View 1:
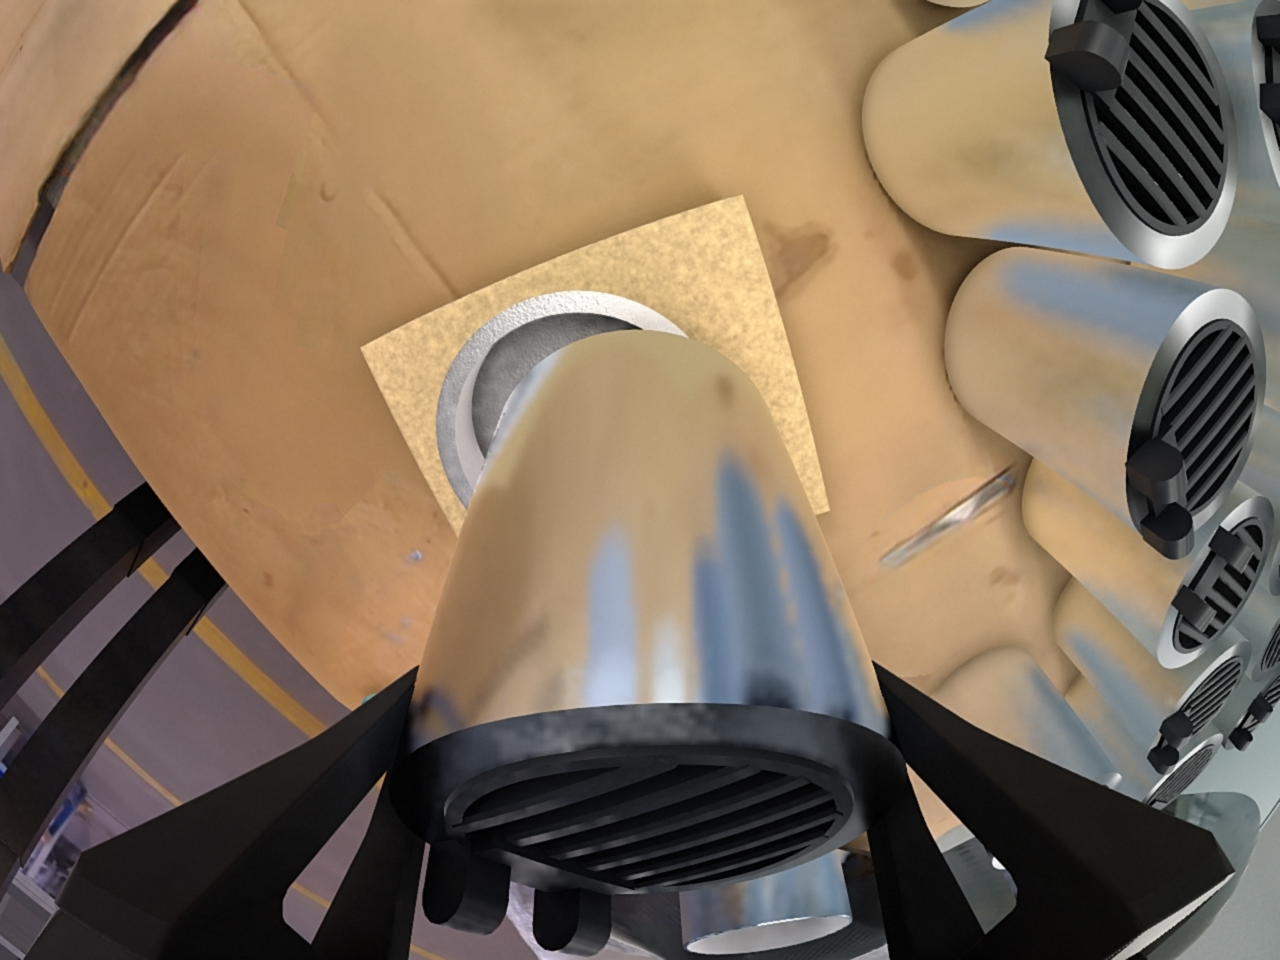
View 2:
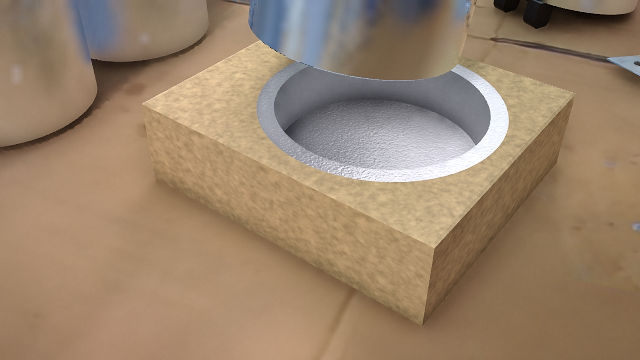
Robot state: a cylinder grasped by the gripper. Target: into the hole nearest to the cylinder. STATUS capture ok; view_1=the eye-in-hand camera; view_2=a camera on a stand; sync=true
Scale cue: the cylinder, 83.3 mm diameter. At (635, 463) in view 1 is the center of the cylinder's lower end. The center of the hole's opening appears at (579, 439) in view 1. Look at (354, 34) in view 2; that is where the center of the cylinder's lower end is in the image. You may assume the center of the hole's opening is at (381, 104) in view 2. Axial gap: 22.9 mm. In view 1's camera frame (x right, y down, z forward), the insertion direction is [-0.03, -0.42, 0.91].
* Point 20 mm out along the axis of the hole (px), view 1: (574, 464)
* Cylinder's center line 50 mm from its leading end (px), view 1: (640, 586)
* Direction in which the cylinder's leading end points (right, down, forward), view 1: [-0.03, -0.58, 0.82]
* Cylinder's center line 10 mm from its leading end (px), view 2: (359, 9)
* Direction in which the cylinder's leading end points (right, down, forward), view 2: [-0.16, 0.83, 0.54]
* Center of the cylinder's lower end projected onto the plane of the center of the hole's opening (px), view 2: (352, 85)
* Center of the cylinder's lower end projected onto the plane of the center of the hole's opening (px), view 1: (634, 435)
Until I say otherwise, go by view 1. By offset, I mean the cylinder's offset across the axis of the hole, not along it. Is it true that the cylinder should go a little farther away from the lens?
Yes
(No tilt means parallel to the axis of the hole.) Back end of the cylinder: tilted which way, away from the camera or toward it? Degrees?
Away from the camera, 10°
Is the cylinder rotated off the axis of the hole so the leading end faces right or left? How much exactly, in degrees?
Left, 1°
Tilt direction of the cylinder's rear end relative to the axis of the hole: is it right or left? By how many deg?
Right, 1°
